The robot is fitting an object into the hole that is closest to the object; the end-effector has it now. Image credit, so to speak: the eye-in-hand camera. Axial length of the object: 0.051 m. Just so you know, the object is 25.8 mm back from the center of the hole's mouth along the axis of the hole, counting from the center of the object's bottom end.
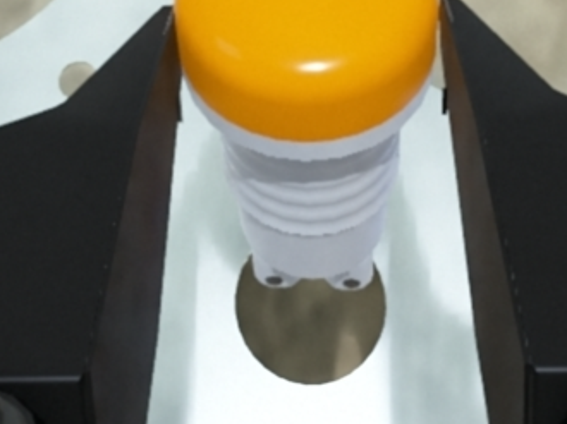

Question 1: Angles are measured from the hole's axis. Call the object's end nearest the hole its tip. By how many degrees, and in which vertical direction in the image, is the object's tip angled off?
17° down
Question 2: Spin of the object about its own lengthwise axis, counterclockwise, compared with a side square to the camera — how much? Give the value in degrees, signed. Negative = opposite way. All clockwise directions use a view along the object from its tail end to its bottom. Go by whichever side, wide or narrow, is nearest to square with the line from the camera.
-3
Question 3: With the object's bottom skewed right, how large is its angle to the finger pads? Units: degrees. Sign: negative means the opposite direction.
0
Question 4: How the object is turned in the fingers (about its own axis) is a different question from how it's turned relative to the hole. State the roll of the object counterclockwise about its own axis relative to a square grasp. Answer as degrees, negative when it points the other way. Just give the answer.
-3
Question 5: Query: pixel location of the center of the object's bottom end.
[314, 250]
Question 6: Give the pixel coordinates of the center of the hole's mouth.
[310, 301]
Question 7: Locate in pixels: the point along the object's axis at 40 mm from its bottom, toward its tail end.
[306, 37]
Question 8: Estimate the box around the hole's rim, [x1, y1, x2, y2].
[234, 223, 386, 386]
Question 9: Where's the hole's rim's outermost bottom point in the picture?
[312, 387]
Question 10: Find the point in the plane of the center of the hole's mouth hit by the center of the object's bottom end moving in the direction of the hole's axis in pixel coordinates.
[314, 300]
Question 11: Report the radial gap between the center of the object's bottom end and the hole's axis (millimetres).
0.7 mm
